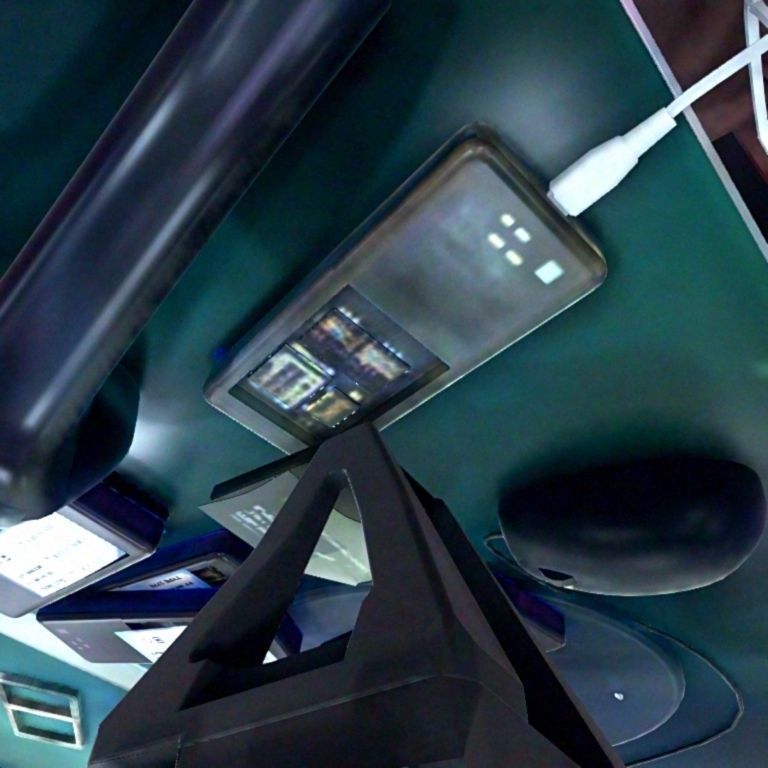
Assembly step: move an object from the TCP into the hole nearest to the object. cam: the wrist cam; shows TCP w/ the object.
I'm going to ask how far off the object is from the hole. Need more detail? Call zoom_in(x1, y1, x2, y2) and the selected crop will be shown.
zoom_in(220, 260, 640, 680)
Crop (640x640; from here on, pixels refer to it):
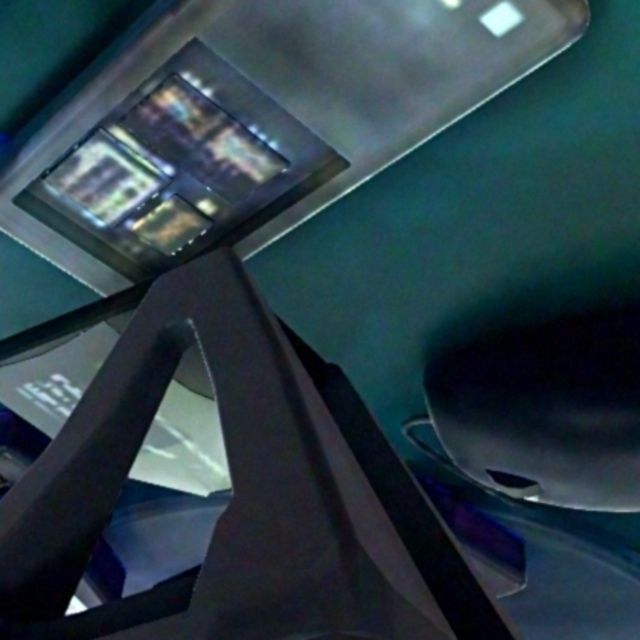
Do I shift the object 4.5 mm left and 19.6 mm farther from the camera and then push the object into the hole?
No. That move goes the wrong way. Turn the object 11° counterclockwise, as seen from its rear end. Move the object 4.5 mm left and 19.6 mm closer to the camera. Then push it straight in.
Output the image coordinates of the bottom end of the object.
(156, 352)
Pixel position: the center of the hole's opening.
(172, 183)
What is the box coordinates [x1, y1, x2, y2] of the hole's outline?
[7, 34, 354, 298]
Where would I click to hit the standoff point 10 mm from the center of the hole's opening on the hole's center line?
(162, 222)
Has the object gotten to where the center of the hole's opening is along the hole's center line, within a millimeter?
No
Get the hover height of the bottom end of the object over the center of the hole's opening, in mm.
23.0
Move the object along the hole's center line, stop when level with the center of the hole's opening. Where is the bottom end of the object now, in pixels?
(179, 258)
